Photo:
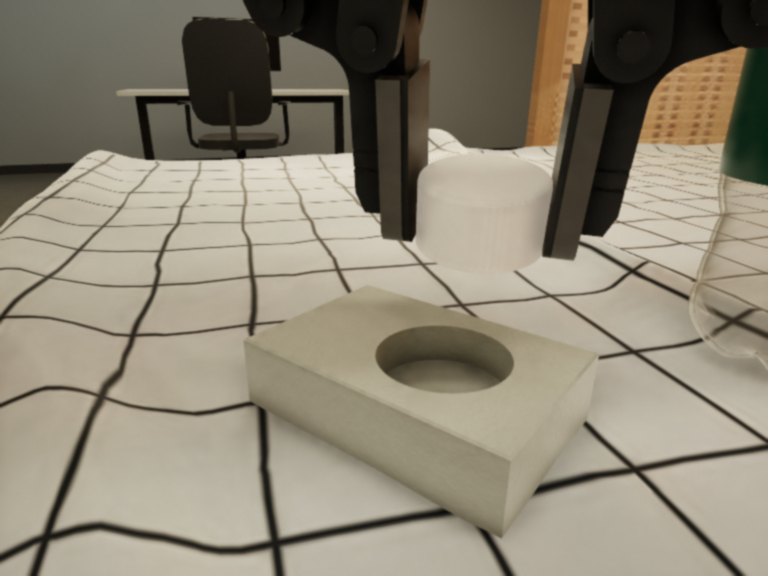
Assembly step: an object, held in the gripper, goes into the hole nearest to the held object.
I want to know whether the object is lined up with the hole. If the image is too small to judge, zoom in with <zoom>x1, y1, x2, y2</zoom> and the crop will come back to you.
<zoom>270, 140, 620, 490</zoom>
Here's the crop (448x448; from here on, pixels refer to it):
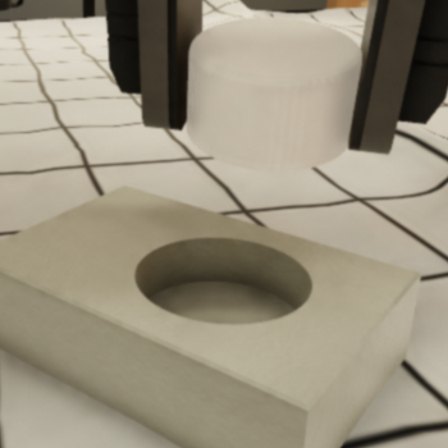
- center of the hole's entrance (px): x=222, y=275
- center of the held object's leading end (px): x=267, y=128
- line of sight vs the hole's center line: 61°
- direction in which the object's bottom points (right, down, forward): [0.02, 0.83, 0.56]
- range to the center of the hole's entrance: 12.6 cm
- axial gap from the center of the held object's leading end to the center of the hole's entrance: 24 mm
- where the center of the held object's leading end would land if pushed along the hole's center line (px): x=258, y=238
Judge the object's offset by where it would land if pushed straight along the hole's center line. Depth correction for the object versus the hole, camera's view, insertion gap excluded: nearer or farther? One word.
nearer
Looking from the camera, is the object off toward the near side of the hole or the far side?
Far side
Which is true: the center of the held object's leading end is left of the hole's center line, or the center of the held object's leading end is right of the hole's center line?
right
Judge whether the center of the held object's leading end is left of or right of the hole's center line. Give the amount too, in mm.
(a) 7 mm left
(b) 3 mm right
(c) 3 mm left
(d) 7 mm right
d
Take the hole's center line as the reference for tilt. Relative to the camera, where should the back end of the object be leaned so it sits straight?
Away from the camera
